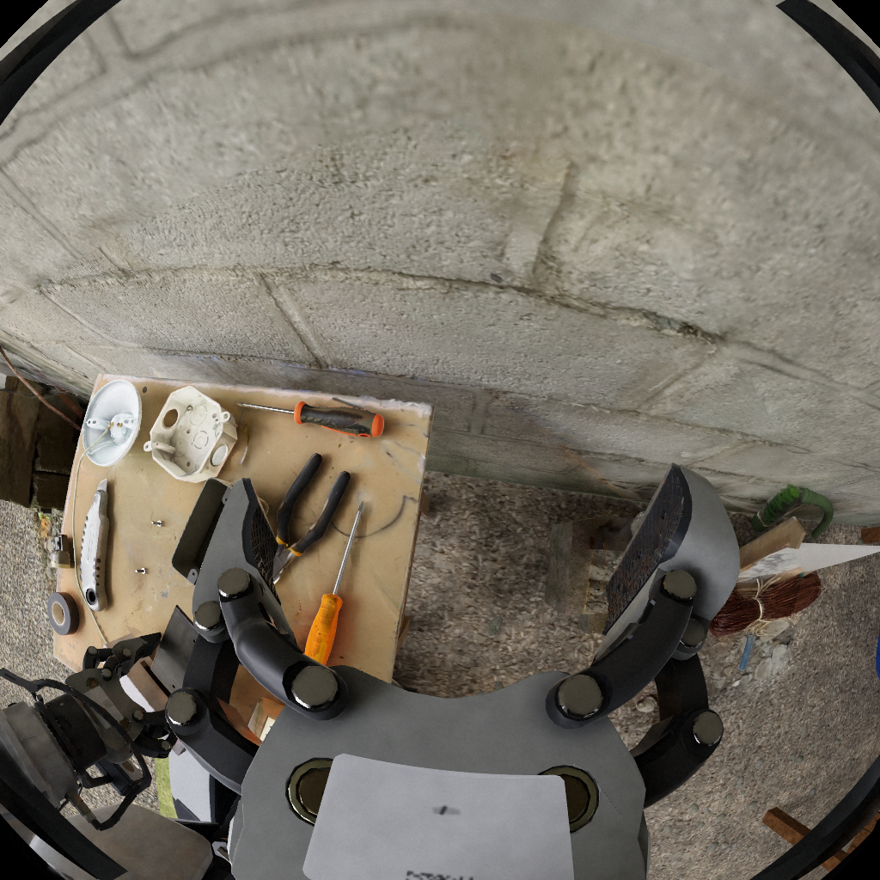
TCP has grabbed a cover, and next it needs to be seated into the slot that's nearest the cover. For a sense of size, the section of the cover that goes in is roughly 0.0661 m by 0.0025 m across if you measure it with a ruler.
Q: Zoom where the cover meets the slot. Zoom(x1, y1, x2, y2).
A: zoom(110, 630, 240, 760)
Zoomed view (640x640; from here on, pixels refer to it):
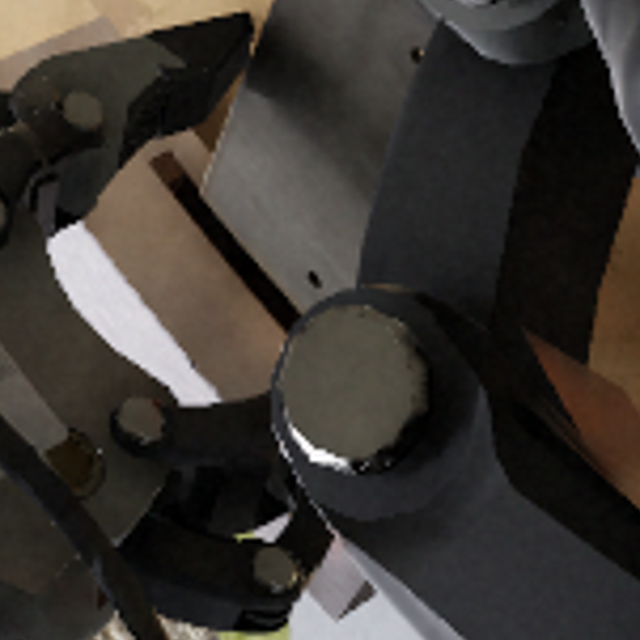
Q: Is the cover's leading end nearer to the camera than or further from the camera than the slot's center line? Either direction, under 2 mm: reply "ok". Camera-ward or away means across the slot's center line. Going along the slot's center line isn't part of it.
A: nearer
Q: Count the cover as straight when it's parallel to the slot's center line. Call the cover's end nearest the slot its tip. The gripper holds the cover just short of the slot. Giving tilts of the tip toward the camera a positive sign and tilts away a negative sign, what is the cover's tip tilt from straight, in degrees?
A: +2°
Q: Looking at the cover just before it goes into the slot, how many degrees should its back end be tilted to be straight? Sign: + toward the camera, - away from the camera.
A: +2°
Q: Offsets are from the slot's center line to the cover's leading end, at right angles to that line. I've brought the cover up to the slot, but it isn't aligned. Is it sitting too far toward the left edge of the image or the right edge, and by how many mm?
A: The right edge, 5 mm
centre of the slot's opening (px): (277, 303)
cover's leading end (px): (301, 309)
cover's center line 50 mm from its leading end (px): (359, 188)
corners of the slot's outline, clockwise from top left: (165, 183), (185, 172), (397, 422), (378, 435)
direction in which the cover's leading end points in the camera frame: [-0.59, 0.80, 0.09]
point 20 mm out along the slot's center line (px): (298, 261)
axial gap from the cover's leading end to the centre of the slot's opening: 9 mm
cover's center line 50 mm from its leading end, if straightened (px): (360, 197)
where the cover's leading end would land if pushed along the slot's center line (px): (292, 327)
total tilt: 2 degrees
